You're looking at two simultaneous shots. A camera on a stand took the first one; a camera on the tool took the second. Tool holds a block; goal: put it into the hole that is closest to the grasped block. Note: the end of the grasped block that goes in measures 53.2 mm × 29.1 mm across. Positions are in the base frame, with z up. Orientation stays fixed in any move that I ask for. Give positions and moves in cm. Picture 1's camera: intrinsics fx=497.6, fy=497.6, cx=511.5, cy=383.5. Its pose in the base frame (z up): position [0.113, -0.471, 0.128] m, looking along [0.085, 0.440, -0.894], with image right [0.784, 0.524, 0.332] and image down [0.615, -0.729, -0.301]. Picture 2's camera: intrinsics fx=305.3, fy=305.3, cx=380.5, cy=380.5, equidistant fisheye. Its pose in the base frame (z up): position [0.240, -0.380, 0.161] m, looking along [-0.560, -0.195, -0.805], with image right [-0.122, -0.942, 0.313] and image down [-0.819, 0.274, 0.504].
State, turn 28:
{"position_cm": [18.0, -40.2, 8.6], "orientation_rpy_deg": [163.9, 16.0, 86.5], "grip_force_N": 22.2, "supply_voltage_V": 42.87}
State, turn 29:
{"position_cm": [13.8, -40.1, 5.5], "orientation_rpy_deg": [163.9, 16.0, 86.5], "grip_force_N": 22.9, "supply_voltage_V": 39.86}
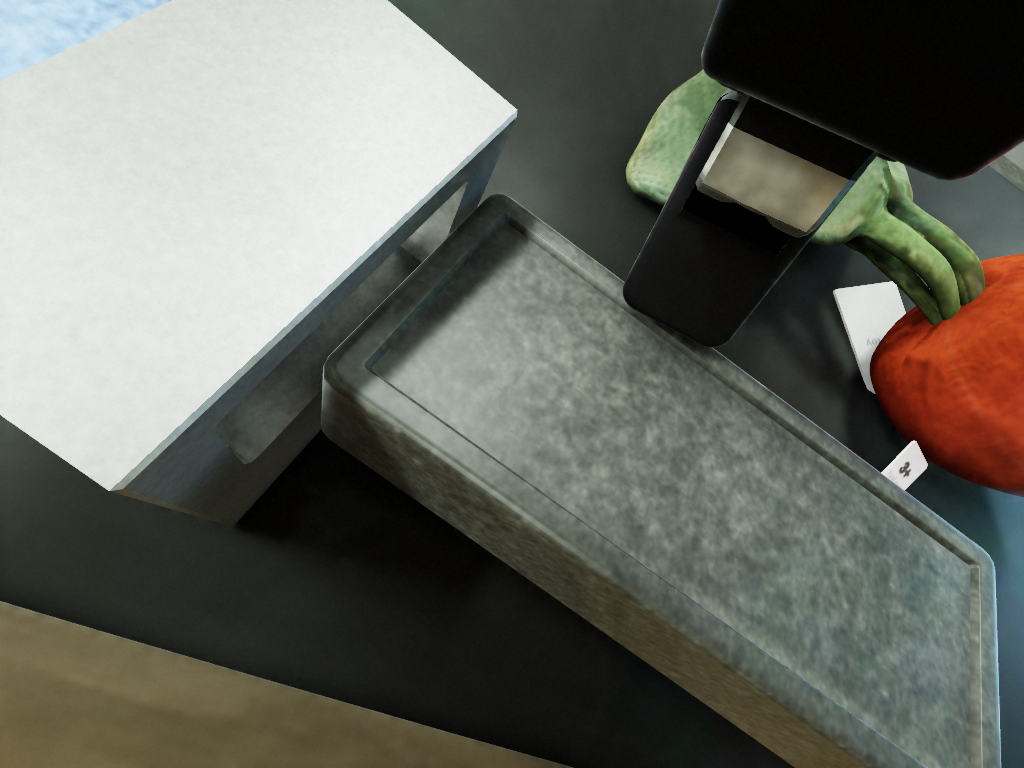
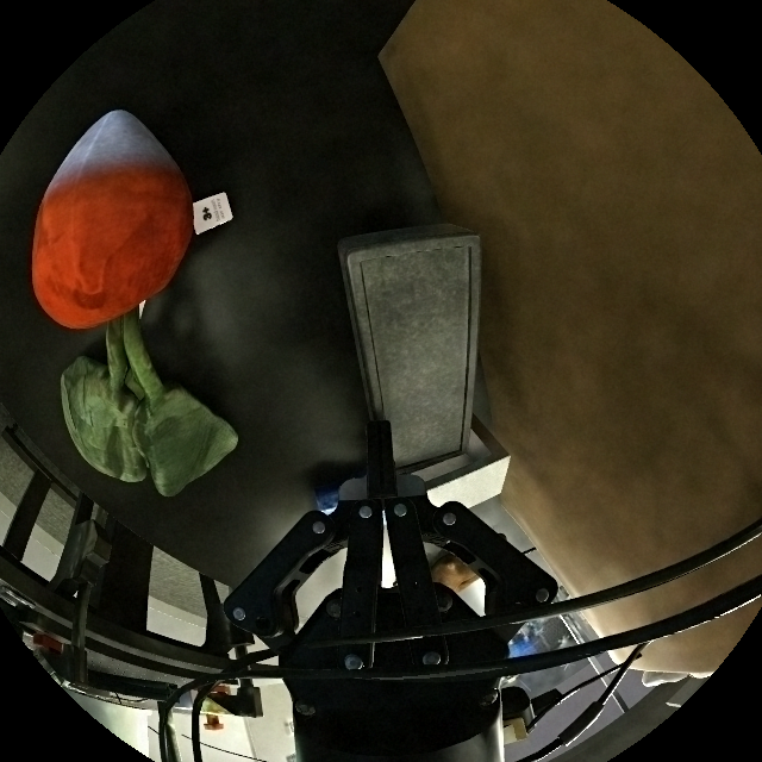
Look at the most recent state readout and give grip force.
22.9 N

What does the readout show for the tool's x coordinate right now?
13.8 cm

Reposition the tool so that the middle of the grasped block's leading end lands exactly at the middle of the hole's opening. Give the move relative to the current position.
[-0.2, -1.2, 0.8]

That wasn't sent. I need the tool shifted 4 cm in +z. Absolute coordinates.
[13.8, -40.1, 9.5]

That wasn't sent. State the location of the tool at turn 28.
[18.0, -40.2, 8.6]
